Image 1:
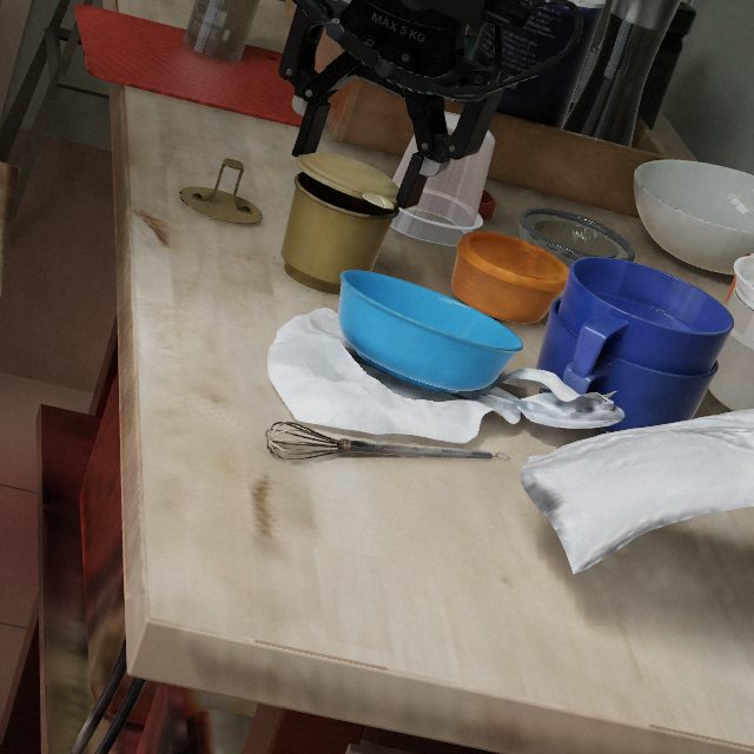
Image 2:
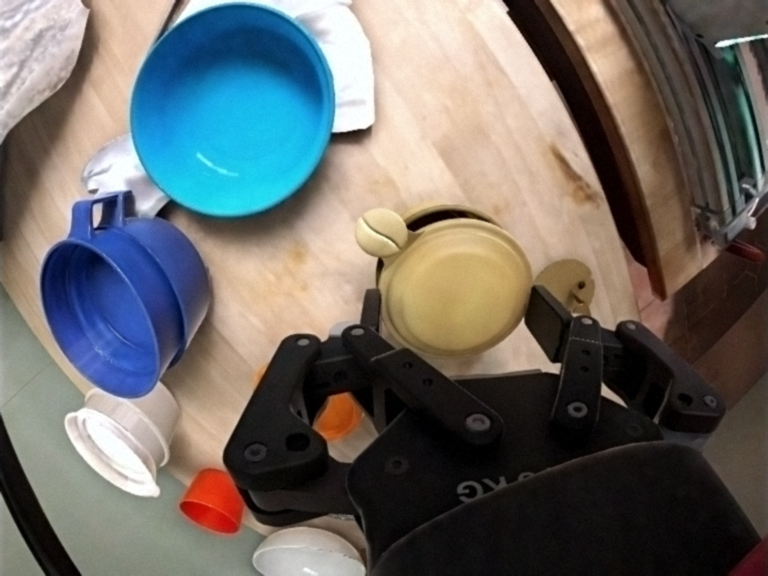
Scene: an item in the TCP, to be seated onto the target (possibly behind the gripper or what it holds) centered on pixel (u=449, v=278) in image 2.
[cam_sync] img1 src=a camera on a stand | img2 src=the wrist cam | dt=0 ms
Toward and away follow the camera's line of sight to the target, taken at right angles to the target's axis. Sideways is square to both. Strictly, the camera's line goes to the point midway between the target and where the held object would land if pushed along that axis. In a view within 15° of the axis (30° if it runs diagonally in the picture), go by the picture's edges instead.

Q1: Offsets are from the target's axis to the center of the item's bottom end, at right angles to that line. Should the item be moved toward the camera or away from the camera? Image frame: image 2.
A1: toward the camera
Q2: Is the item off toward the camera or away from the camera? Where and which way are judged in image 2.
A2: away from the camera
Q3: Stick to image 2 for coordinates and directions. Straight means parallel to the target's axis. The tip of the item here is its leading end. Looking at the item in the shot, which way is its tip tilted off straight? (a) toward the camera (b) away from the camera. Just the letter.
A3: a
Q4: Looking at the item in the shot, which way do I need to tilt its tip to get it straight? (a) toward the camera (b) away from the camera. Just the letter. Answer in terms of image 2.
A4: b
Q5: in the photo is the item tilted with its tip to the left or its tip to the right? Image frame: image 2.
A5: right
